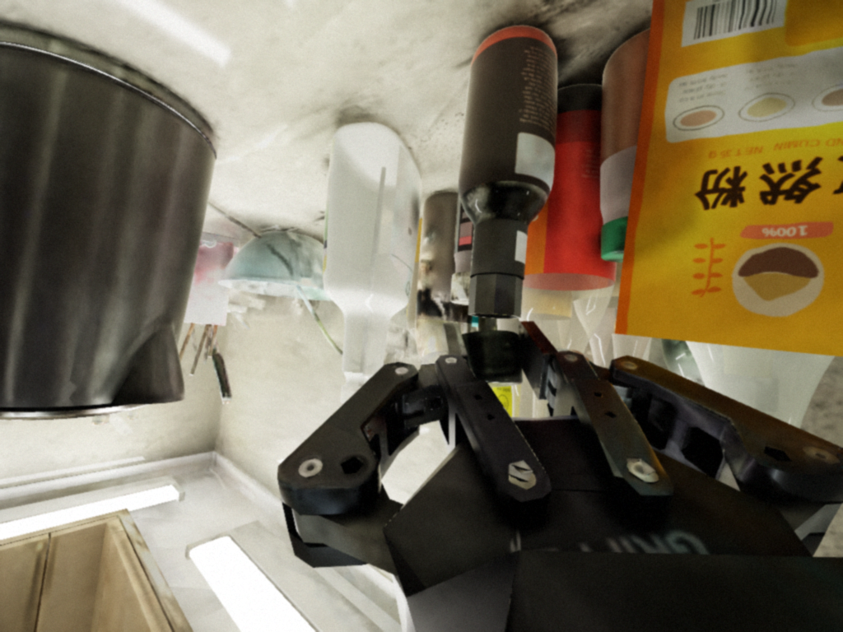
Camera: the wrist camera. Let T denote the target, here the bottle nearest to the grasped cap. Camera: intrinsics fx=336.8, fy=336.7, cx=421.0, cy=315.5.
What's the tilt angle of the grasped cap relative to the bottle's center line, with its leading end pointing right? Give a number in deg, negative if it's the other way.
-8
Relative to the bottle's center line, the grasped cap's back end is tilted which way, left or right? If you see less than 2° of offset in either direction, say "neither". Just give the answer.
right
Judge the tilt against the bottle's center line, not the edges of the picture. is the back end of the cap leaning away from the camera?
no
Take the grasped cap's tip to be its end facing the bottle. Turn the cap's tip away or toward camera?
toward
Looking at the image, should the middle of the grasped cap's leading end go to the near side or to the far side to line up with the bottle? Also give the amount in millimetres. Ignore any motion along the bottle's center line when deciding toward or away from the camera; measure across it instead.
Hard to tell from this view: probably between 4 mm to the far side and 29 mm to the far side. A closer look or another angle would help.
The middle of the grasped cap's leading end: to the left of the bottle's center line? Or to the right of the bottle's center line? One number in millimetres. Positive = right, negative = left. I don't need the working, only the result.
-4
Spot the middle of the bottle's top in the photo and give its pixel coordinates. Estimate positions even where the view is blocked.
[493, 316]
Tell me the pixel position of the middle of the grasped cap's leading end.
[485, 337]
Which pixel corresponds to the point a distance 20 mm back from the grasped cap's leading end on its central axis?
[488, 376]
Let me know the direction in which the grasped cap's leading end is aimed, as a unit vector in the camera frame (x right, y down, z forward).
[-0.03, -0.96, 0.27]
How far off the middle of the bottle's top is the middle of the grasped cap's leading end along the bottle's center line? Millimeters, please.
12 mm
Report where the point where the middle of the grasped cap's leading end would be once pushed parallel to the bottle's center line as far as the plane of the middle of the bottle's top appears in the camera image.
[486, 313]
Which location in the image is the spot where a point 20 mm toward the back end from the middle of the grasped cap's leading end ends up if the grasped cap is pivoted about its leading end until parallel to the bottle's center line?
[482, 376]
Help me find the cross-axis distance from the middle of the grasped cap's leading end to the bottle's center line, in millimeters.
13 mm
